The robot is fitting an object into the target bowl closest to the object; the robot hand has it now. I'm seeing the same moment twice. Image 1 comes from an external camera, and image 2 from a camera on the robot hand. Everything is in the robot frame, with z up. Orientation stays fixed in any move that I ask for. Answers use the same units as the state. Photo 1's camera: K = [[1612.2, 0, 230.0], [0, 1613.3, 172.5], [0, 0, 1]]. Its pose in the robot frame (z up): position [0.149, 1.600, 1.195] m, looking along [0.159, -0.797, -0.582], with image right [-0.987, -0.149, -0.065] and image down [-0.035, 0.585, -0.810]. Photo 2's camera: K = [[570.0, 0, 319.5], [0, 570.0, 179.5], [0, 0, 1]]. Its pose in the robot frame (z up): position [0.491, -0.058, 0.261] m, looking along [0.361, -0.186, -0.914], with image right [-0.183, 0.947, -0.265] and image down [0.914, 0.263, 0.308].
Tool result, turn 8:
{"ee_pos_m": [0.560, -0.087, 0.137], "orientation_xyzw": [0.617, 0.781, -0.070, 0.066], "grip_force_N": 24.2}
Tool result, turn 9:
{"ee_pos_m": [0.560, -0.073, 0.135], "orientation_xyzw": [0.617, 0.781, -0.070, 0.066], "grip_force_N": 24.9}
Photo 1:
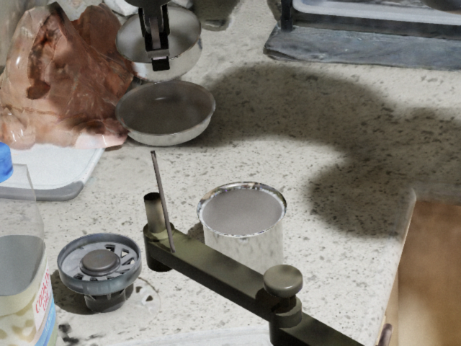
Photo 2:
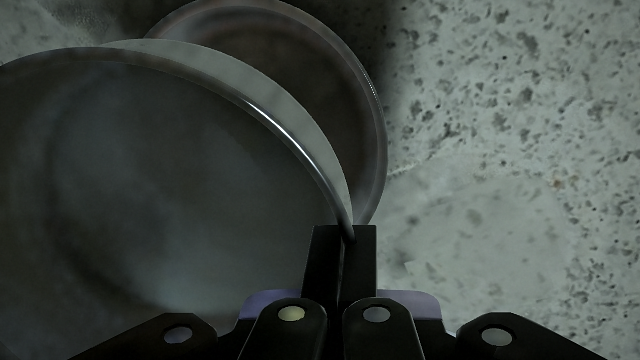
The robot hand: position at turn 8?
[0.560, -0.087, 0.137]
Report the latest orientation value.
[0.617, 0.781, -0.070, 0.066]
